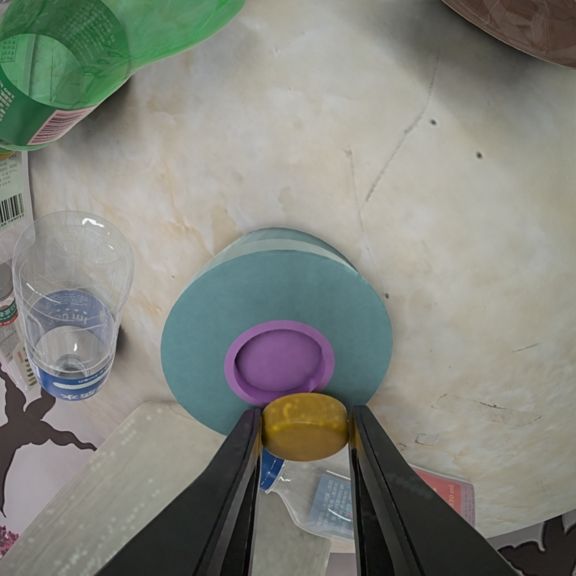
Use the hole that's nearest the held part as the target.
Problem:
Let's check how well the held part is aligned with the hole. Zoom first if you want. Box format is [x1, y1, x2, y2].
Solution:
[210, 300, 400, 490]
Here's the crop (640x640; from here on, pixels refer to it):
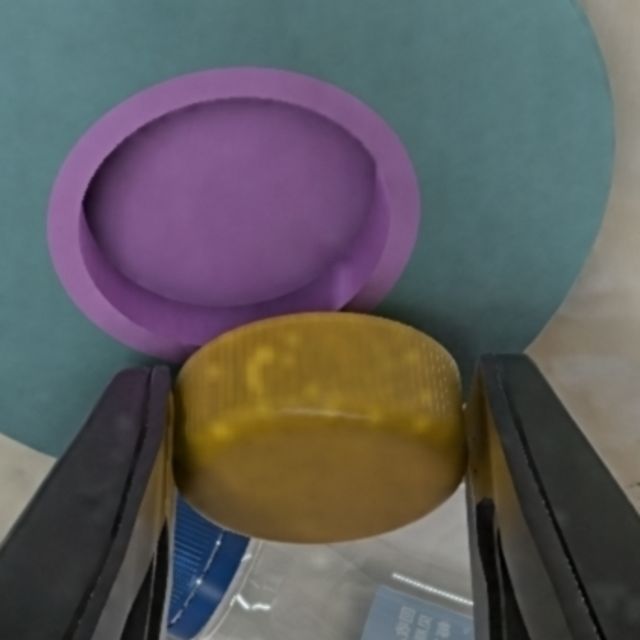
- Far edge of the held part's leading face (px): [331, 465]
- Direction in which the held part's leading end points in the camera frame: [0.00, -0.51, 0.86]
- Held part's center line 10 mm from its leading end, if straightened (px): [333, 468]
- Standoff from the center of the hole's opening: 6.3 mm

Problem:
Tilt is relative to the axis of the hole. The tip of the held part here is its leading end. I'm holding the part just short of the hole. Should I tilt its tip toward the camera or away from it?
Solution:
Away from the camera.
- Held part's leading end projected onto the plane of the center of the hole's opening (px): [308, 357]
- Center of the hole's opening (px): [236, 233]

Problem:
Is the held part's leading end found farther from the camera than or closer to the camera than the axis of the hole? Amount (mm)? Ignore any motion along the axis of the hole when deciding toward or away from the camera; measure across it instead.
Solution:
Farther, 18.8 mm

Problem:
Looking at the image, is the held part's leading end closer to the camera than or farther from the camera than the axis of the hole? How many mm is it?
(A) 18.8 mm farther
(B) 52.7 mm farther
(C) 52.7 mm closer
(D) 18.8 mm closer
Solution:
A

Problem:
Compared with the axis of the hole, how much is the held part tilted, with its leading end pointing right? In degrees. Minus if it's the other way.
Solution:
8
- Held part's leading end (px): [317, 397]
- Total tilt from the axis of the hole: 12°
